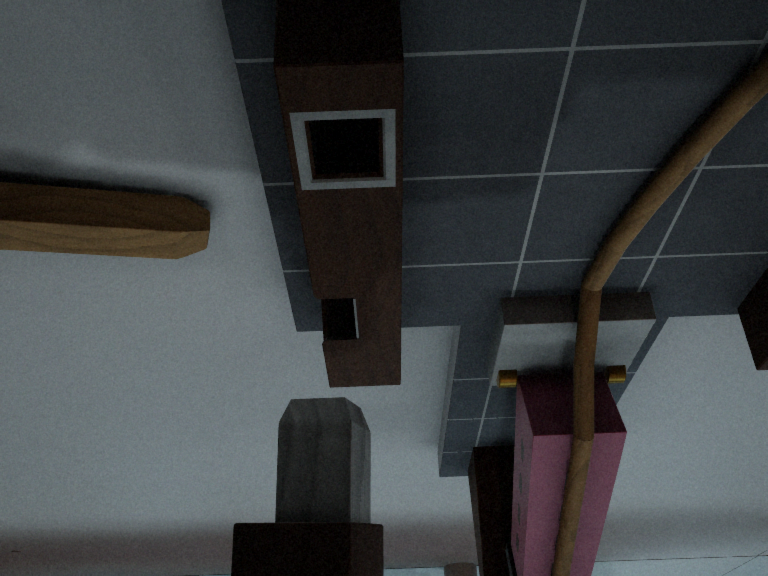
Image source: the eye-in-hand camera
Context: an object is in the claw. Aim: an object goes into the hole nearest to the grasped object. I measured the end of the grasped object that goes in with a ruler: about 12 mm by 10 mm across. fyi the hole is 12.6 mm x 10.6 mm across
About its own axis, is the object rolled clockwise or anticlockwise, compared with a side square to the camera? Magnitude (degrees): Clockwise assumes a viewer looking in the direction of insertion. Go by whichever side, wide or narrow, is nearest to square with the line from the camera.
16 degrees anticlockwise
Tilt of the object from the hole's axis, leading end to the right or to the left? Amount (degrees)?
1 degree right
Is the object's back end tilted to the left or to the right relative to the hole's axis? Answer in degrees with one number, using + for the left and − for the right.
1
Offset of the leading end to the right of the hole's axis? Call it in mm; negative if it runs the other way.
-3
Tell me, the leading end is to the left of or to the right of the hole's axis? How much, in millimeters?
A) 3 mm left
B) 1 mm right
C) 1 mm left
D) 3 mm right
A
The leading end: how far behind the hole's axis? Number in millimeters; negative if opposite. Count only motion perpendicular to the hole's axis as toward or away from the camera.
8
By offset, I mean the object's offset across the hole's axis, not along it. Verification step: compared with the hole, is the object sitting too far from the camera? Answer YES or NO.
YES
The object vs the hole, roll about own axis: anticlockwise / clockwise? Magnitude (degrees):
11 degrees anticlockwise
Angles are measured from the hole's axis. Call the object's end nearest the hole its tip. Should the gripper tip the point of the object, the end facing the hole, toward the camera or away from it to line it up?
Away from it
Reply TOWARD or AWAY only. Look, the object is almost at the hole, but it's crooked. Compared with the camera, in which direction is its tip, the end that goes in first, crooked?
TOWARD
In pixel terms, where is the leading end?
(326, 403)
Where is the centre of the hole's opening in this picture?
(345, 151)
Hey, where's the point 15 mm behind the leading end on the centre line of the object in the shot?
(324, 515)
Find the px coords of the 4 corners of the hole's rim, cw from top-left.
(305, 123), (381, 120), (382, 178), (313, 180)
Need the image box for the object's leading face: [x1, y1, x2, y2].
[285, 396, 365, 410]
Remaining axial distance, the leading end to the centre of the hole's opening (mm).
39 mm
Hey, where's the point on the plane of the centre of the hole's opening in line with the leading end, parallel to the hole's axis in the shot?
(327, 185)
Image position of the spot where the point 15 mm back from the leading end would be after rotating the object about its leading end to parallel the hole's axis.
(326, 511)
